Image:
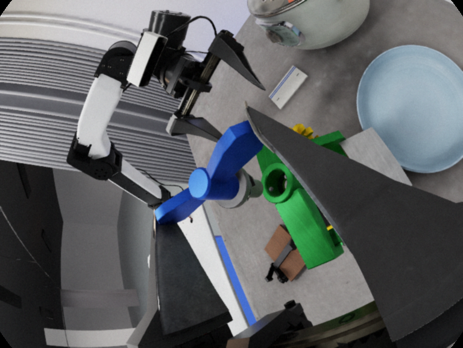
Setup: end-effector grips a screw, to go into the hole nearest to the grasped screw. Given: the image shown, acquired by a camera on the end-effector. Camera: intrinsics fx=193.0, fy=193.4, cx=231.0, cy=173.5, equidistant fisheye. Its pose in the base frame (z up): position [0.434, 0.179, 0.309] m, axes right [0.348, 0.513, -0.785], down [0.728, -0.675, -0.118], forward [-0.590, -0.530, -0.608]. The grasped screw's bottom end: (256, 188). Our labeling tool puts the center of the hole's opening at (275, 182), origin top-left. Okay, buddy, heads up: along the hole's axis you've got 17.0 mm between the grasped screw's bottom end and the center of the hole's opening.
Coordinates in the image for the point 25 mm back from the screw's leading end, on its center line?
(234, 186)
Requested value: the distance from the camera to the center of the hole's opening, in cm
14.0 cm
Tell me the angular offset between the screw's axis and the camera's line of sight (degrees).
30.4
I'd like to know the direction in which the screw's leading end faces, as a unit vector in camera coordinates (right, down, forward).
[0.61, 0.11, 0.78]
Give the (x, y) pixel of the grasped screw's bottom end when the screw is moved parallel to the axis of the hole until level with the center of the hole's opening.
(272, 190)
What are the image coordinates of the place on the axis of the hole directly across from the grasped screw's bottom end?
(259, 180)
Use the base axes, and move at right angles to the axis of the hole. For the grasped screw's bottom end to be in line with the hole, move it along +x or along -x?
-x
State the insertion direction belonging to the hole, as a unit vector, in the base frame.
[0.00, 0.00, -1.00]
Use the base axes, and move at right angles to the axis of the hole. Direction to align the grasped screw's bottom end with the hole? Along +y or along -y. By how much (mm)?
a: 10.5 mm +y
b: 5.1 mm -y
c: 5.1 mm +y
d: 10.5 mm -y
c
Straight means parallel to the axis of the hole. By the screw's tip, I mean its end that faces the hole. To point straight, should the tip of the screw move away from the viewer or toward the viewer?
toward
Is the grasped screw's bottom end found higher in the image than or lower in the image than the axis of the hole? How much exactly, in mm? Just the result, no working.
5.7 mm lower
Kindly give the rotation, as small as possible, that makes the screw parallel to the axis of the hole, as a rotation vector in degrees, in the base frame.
[10, -10, 0]
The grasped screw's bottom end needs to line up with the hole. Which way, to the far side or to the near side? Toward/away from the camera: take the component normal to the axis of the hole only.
Near side
